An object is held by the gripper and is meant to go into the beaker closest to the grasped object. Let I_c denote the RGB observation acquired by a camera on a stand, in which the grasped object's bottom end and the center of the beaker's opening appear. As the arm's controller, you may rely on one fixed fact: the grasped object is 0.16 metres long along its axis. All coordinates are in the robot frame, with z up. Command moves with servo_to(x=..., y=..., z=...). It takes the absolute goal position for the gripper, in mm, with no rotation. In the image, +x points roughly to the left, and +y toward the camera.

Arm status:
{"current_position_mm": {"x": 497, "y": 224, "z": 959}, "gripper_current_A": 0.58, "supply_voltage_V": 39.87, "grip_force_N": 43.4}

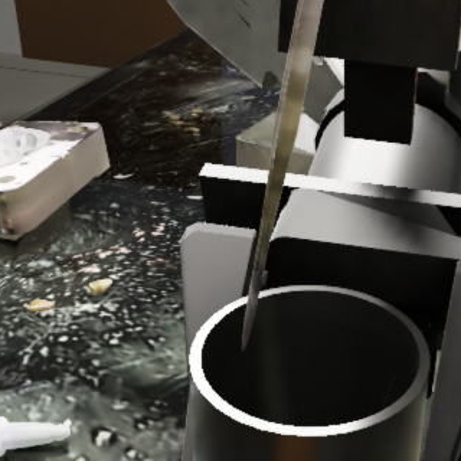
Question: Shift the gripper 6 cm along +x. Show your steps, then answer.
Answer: Now at {"x": 497, "y": 224, "z": 959}
Move by {"x": 60, "y": 0, "z": 0}
x: 497 + 60 = 557
y: 224 + 0 = 224
z: 959 + 0 = 959
Final answer: servo_to(x=557, y=224, z=959)
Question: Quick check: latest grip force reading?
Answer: 43.4 N
